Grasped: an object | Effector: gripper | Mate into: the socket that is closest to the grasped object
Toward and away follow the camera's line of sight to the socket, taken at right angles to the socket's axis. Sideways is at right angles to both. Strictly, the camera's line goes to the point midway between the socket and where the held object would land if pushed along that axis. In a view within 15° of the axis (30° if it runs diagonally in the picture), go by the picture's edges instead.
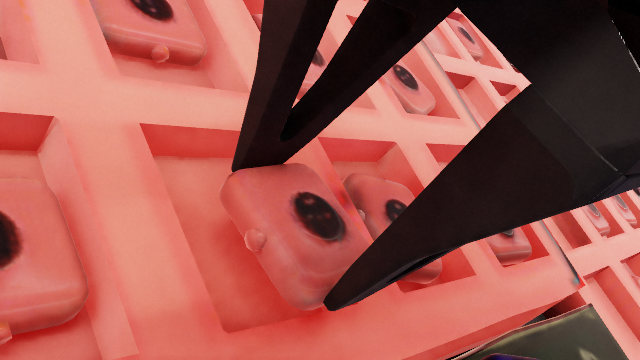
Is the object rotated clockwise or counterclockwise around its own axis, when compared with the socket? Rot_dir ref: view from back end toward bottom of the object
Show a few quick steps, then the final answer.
Across its bottom, its midline runs from (254, 181) to (336, 301)
Matched to the socket, that would run from (260, 180) to (330, 303)
So it's rolled about 7° counterclockwise
Final answer: Counterclockwise
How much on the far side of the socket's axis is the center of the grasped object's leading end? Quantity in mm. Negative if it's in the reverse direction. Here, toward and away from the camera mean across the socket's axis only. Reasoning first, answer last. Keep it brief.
Bottom at (293, 238), socket at (251, 216)
Gap along the axis ≈ 3.9 mm
Pushed straight in, it lands at (285, 246)
Its miss has a component of 3.4 px away from the camera
Scale that way ≈ 2.36 px/mm
Offset = 3.4 / 2.36 = 1.4 mm
Final answer: 1.4
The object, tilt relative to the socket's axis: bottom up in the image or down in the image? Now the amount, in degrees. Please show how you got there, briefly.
Bottom at (293, 238)
10 mm back along its center line: (313, 216)
If it were straight, that would be at (315, 218)
The difference has a component of 3.1 px up in the image
At about 3.82 px/mm, that's 3.1 / 3.82 = 0.8 mm
Its back end leans asin(0.8 / 10) = 5° that way, so its bottom points down in the image
Final answer: Down, 5°
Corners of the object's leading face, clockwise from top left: (207, 187), (294, 175), (373, 286), (292, 319)
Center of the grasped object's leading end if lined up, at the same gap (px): (259, 208)
